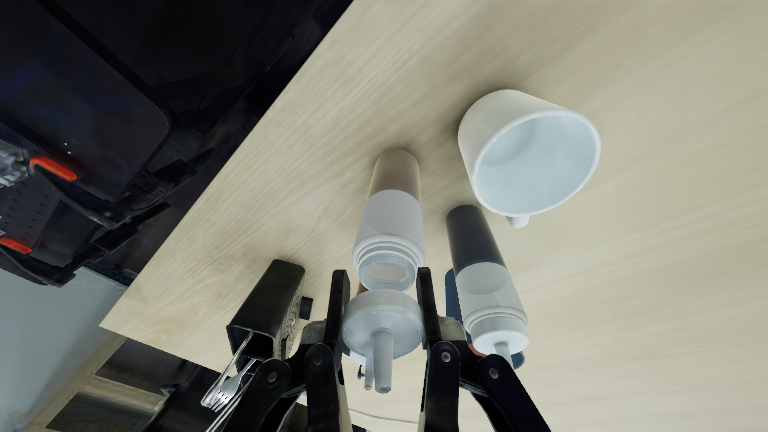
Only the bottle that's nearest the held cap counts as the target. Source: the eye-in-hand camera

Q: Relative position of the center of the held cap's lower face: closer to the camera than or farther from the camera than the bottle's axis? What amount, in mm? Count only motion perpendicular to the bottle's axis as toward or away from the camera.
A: closer, 4.1 mm
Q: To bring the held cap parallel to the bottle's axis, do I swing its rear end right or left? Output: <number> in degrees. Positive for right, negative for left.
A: -4.8
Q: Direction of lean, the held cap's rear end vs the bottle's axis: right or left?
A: right
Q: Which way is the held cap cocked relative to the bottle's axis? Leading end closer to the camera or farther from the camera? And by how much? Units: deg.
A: farther, 9.6°
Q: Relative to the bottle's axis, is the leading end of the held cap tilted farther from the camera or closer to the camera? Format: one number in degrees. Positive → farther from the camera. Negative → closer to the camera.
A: 9.6
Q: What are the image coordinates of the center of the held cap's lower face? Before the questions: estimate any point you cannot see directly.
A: x=382, y=316
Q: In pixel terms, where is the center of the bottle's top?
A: x=386, y=279
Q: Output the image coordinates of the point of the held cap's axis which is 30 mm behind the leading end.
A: x=383, y=380
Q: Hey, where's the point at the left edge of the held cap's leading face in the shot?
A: x=343, y=315
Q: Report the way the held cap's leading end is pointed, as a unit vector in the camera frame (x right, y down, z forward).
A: [-0.01, -0.47, 0.88]
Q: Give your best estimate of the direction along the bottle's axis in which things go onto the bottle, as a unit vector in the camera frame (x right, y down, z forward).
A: [0.08, -0.61, 0.79]
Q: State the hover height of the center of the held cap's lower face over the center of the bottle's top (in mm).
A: 26.8 mm
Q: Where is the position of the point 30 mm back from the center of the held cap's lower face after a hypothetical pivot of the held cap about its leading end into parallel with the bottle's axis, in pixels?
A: x=376, y=385
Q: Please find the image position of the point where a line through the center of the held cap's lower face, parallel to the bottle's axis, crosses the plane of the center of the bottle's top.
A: x=386, y=274
